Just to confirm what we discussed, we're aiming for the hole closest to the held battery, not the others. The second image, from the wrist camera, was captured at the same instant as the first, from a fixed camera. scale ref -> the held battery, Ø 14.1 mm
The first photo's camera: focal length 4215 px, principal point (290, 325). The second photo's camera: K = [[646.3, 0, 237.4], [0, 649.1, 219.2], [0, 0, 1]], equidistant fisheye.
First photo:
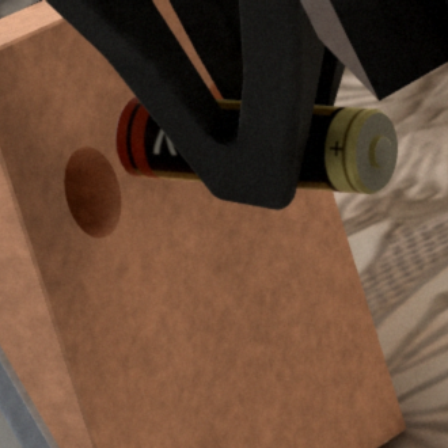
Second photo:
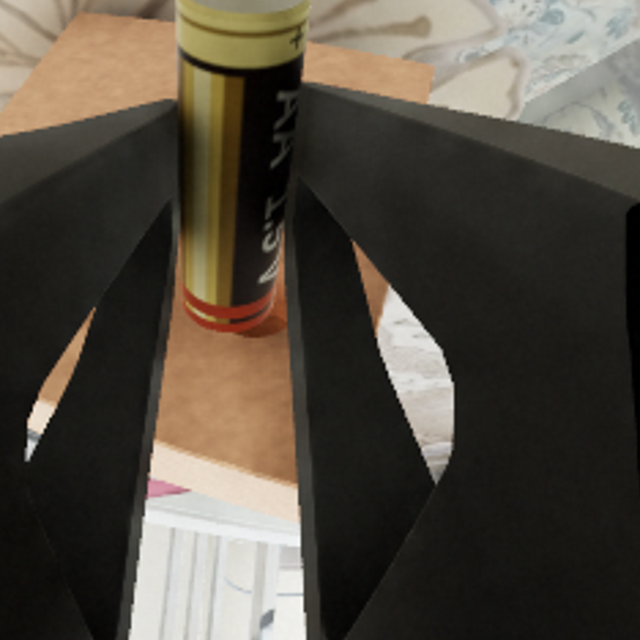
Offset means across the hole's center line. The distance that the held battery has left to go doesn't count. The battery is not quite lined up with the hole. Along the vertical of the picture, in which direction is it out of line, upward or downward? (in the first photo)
Upward
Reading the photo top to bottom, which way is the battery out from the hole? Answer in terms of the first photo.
Toward the top
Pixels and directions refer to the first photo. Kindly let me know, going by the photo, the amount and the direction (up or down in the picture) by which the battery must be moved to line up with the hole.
Down, 7.9 mm
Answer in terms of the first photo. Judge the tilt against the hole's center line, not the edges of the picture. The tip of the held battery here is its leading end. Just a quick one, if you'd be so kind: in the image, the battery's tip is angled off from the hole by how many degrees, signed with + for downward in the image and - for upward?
-14°
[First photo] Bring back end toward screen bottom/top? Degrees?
Toward screen top, 14°
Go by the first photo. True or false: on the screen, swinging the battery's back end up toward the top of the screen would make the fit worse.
False
